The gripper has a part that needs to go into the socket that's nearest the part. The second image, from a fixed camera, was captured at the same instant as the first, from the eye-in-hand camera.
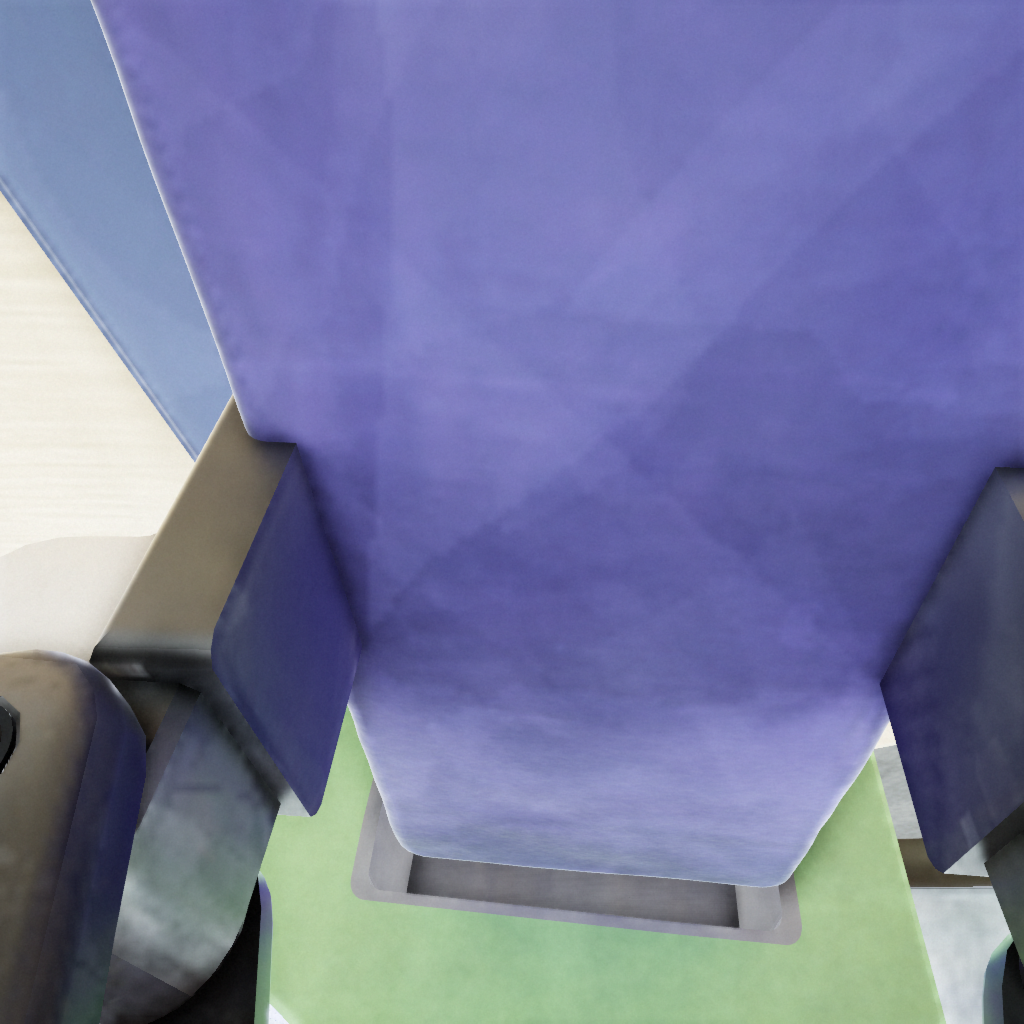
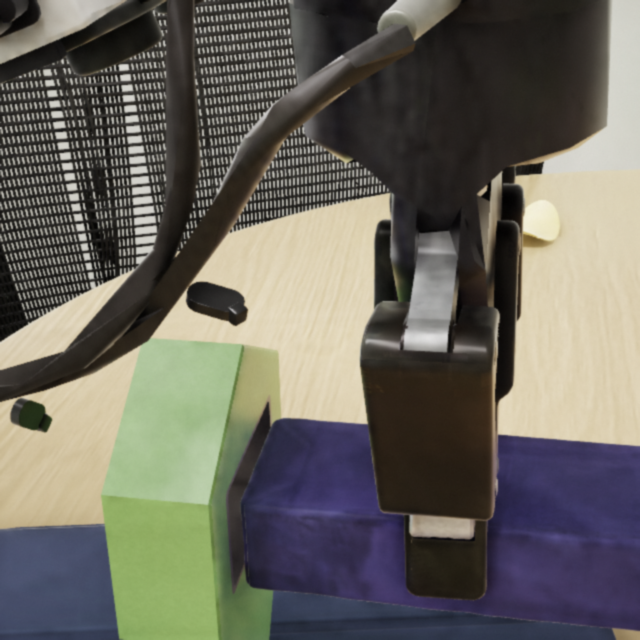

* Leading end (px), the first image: [589, 767]
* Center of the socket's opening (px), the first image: [572, 783]
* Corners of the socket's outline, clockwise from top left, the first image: [413, 670], [749, 692], [785, 932], [361, 891]
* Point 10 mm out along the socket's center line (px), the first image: [573, 748]
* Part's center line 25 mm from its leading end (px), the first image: [597, 666]
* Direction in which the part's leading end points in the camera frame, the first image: [0.04, 0.72, 0.70]
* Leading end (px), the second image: [257, 498]
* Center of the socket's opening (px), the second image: [252, 489]
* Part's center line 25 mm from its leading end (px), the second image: [339, 505]
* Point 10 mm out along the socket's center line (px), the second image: [284, 491]
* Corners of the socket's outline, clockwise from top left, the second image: [269, 397], [273, 485], [234, 589], [227, 494]
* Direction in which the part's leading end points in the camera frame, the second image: [-0.98, -0.07, 0.18]
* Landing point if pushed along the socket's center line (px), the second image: [250, 497]
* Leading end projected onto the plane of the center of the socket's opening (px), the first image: [589, 774]
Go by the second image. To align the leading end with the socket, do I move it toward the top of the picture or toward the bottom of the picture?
Up
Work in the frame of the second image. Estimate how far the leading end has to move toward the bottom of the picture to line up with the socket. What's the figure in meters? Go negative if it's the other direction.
-0.0025
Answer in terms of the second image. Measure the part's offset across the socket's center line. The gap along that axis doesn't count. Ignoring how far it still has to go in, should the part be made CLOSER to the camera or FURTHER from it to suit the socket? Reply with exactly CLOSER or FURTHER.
FURTHER
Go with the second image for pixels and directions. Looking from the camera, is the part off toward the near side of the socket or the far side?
Near side
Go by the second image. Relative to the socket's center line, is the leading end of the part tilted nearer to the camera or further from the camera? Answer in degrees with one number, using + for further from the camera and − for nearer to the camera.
1
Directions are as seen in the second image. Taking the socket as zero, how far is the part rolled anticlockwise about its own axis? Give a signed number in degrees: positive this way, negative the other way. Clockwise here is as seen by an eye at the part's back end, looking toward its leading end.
0
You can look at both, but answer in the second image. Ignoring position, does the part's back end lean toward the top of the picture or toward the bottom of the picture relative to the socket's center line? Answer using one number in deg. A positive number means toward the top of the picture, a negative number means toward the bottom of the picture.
0
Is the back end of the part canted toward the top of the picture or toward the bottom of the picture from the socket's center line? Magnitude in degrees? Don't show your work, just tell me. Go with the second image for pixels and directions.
0 deg
